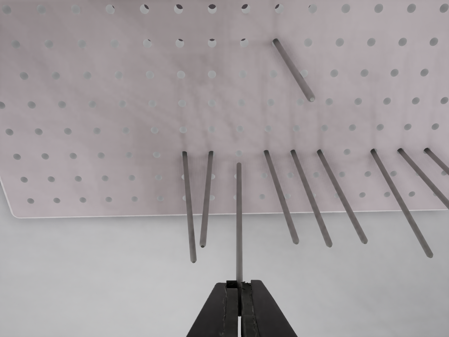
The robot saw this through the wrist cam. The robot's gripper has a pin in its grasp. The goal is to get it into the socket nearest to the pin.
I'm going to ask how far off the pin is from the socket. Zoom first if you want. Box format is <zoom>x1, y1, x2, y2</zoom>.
<zoom>180, 120, 280, 220</zoom>
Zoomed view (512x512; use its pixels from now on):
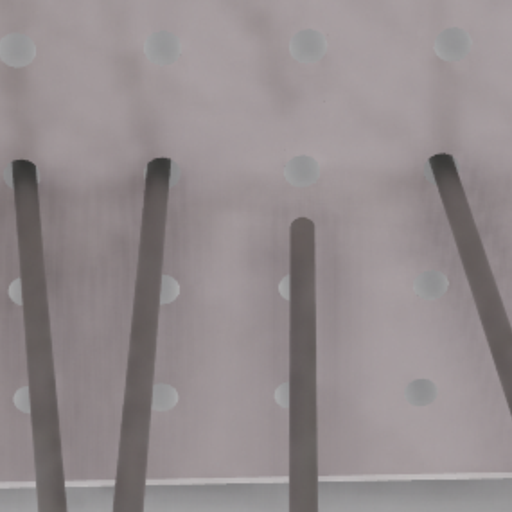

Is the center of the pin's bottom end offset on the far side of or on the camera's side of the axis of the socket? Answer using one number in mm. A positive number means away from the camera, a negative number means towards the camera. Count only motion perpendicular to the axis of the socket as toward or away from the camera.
-0.1

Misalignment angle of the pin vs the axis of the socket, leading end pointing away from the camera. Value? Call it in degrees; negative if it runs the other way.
-9

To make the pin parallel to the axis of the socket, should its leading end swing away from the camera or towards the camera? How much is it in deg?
9 deg away

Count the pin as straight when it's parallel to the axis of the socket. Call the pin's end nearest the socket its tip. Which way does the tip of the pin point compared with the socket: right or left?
Right

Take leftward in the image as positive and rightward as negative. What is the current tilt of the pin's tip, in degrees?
-5°

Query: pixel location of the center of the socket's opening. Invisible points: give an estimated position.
(302, 171)

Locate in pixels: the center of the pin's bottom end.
(302, 221)

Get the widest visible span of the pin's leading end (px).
25

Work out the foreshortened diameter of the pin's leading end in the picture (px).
19

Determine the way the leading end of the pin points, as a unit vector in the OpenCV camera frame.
[0.03, -0.66, 0.76]

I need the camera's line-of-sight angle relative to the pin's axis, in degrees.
40

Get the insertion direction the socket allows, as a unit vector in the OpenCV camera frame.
[-0.03, -0.53, 0.85]

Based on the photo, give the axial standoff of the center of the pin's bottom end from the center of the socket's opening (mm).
6.9

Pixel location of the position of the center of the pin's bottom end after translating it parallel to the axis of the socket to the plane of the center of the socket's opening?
(295, 171)

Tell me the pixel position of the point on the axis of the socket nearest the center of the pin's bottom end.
(308, 221)
